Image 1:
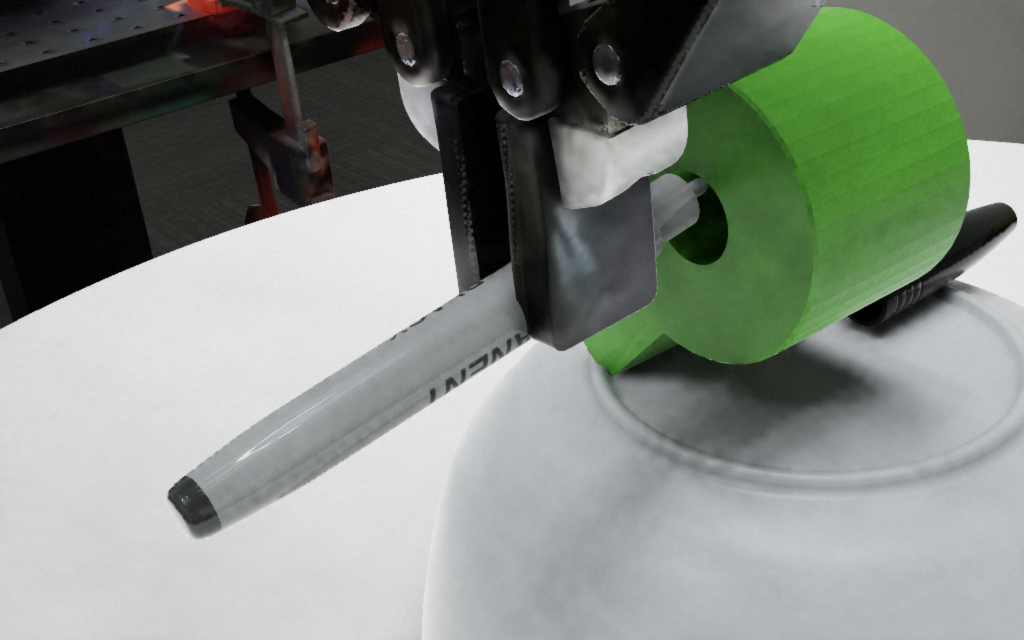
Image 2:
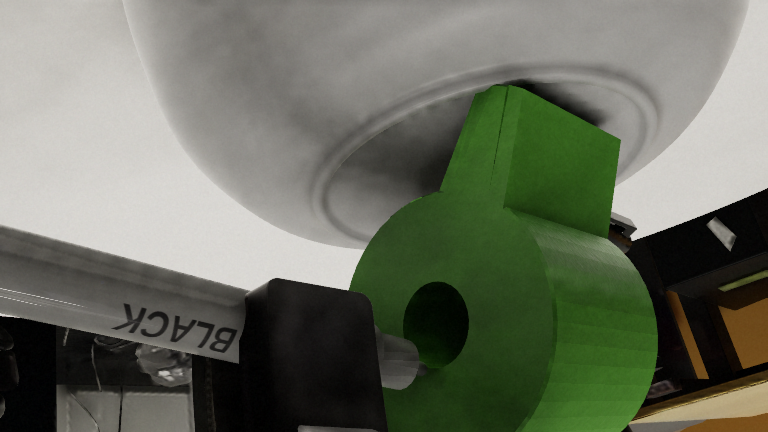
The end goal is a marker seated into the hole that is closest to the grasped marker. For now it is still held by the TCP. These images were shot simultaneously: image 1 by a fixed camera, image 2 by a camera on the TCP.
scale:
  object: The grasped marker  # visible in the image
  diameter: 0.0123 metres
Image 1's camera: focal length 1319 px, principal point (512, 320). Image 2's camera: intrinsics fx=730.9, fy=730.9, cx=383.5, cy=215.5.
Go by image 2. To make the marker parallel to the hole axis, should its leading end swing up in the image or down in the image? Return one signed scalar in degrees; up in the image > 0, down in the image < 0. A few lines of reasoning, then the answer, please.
Leading end at (425, 370)
50 mm back along its center line: (200, 316)
If it were straight, that would be at (205, 360)
The difference has a component of 43.6 px up in the image
At about 6.68 px/mm, that's 43.6 / 6.68 = 6.5 mm
Its back end leans asin(6.5 / 50) = 7° that way, so its leading end points down in the image
Answer: 7
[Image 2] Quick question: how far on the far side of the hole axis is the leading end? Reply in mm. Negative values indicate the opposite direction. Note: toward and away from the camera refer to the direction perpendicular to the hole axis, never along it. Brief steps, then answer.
Image 2: leading end at (425, 370), hole at (434, 324)
Image 1: leading end at (705, 182), hole at (691, 218)
Let g be the gap along the axis, d the offset away from image 2's camera, and s the offset downward in image 2
s ≈ 9.0 mm
In image 2 it looks 0.9 mm out along the axis: 0.65 g + 0.76 d - 0.04 s = 0.9
In image 1 it looks -4.4 mm out along the axis: 0.77 g - 0.38 d - 0.52 s = -4.4
Solving: g = 0.8 mm, d = 0.9 mm
Answer: 0.9
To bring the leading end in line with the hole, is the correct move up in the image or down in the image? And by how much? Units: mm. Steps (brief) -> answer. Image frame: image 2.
Leading end at (425, 370), hole at (434, 324)
Gap along the axis ≈ 0.8 mm
Pushed straight in, it lands at (428, 370)
Its miss has a component of 46.1 px down in the image
Scale that way ≈ 5.11 px/mm
Offset = 46.1 / 5.11 = 9.0 mm
Answer: up, 9.0 mm
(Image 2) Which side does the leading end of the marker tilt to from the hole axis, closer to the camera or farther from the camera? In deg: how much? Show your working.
If it were straight, the marker would be seen about 41° from end-on
It's seen about 46° from end-on
Its back end leans 46 - 41 = 5° farther from the camera, so its leading end points closer to the camera
Answer: closer, 5°
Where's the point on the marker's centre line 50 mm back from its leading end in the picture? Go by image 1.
(479, 326)
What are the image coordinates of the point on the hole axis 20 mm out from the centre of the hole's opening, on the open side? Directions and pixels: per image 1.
(605, 255)
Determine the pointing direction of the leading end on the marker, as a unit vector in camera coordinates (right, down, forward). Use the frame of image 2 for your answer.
[0.73, 0.30, 0.61]
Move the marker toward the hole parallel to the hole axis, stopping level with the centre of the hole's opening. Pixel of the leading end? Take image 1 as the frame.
(708, 180)
